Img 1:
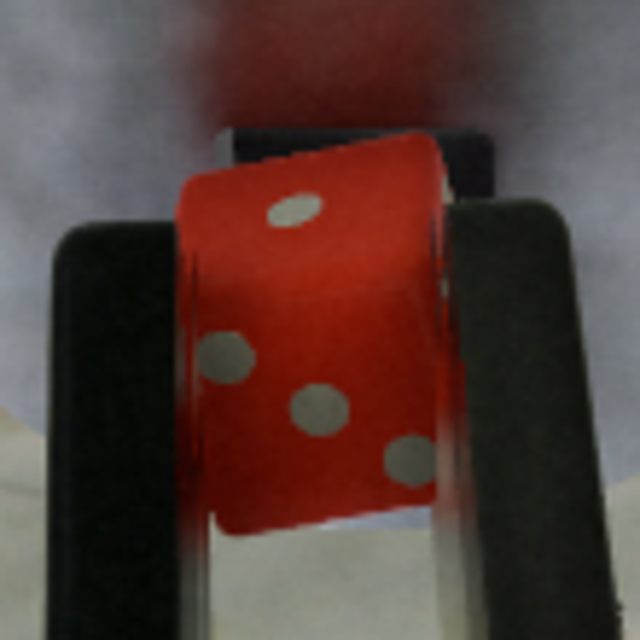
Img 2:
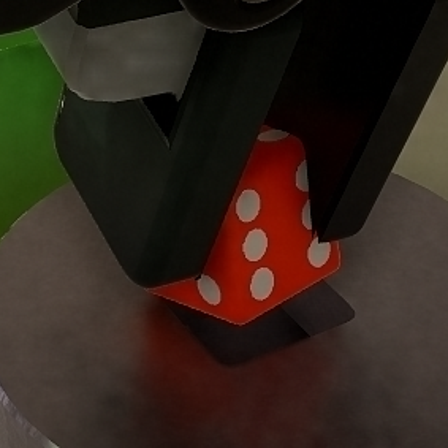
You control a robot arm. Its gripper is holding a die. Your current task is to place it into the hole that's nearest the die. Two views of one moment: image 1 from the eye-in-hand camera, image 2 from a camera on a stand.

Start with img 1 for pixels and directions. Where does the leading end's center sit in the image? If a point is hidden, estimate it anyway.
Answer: (337, 258)

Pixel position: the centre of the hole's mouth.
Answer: (356, 227)

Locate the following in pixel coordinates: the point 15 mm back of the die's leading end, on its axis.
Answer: (319, 404)

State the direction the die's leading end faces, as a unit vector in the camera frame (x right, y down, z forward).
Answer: [0.06, -0.35, 0.93]

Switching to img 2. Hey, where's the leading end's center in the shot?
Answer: (240, 282)

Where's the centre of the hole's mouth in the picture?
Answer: (248, 295)

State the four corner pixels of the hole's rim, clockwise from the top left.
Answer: (140, 275), (269, 229), (362, 316), (223, 371)

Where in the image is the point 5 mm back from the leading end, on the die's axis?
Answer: (232, 238)

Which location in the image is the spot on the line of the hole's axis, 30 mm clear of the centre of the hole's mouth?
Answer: (249, 48)

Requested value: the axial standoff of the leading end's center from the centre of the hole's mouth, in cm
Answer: 0.2 cm

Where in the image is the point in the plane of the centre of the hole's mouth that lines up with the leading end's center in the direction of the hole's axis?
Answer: (240, 299)

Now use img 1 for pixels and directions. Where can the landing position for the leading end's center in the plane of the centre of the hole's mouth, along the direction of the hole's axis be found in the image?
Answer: (339, 229)

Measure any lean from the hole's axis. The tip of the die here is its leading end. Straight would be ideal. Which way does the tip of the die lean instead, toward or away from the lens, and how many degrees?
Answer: Away from the lens, 16°

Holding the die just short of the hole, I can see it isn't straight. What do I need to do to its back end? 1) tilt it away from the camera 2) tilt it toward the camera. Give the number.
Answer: 1

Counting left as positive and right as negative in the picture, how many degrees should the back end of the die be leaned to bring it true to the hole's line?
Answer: -2°

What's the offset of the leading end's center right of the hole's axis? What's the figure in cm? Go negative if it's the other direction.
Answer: -0.1

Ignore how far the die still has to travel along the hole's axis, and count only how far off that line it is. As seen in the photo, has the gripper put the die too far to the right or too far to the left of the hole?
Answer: It has put it too far to the left.

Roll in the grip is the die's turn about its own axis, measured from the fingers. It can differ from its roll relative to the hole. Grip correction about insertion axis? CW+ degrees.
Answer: +13°

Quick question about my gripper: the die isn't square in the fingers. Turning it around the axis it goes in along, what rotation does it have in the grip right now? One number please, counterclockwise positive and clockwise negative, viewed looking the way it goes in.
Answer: 13°

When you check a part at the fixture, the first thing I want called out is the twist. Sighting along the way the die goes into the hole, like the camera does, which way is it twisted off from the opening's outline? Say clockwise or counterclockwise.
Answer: counterclockwise

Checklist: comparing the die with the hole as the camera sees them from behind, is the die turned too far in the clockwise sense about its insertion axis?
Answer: No

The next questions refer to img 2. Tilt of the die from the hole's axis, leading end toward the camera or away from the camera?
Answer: Toward

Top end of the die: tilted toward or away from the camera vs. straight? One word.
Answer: away
